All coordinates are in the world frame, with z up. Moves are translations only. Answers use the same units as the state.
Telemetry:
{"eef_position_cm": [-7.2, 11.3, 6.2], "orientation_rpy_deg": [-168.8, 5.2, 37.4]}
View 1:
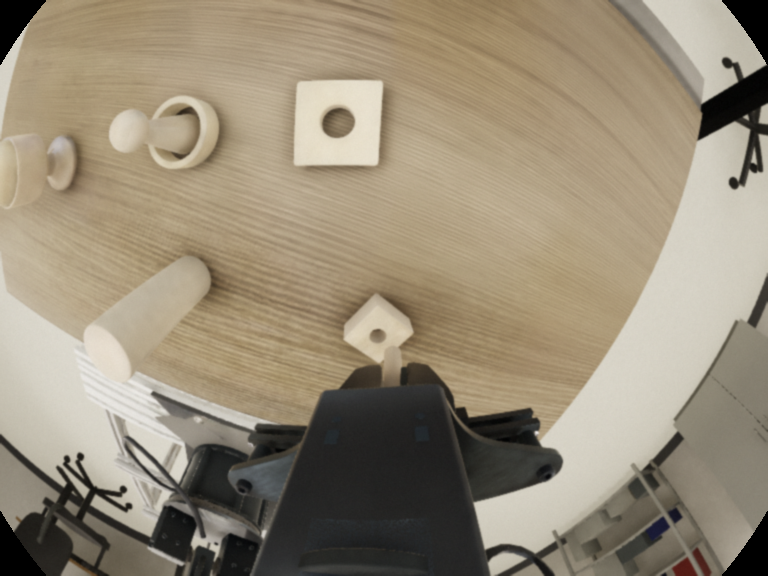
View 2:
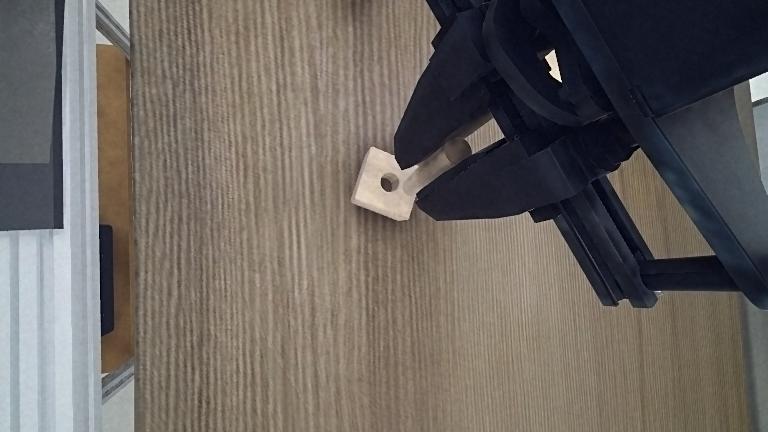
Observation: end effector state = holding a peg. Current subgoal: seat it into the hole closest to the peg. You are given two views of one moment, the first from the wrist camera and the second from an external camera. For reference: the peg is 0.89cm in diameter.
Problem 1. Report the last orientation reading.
[-168.8, 5.2, 37.4]
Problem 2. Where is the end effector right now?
[-7.2, 11.3, 6.2]
